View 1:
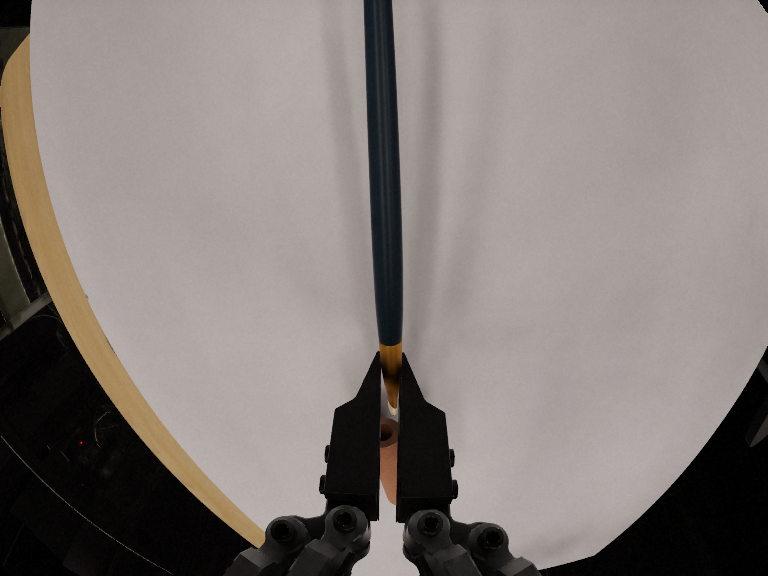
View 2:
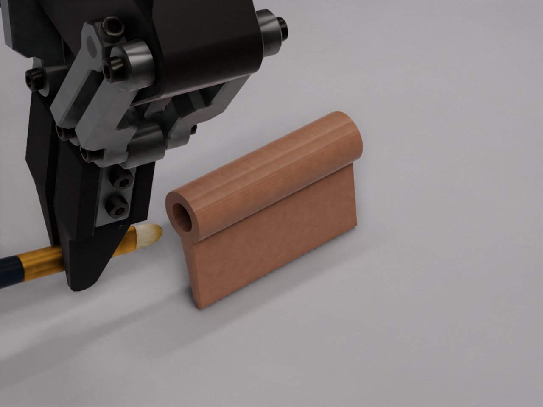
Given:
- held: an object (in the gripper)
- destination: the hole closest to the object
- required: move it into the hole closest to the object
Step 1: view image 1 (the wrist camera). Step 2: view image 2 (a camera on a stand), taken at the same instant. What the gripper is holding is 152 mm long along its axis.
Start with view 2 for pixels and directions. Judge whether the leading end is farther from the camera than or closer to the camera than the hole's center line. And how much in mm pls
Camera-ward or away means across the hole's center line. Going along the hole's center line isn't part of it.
8.8 mm farther

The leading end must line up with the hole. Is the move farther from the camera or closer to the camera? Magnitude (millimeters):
8.8 mm closer

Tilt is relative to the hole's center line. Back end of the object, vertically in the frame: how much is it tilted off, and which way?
11°, up

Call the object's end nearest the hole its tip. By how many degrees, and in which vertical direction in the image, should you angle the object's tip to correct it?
11° up

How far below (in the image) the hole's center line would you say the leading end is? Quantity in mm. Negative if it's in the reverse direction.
0.9
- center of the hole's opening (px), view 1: [382, 432]
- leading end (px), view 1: [392, 413]
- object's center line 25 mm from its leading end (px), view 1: [391, 376]
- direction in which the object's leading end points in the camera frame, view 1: [0.04, 0.81, 0.58]
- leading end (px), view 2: [163, 230]
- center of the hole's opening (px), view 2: [182, 217]
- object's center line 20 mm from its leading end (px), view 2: [99, 247]
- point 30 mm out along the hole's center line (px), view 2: [90, 263]
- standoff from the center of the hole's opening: 2.5 mm
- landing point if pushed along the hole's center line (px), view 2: [170, 227]
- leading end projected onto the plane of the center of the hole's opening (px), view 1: [393, 417]
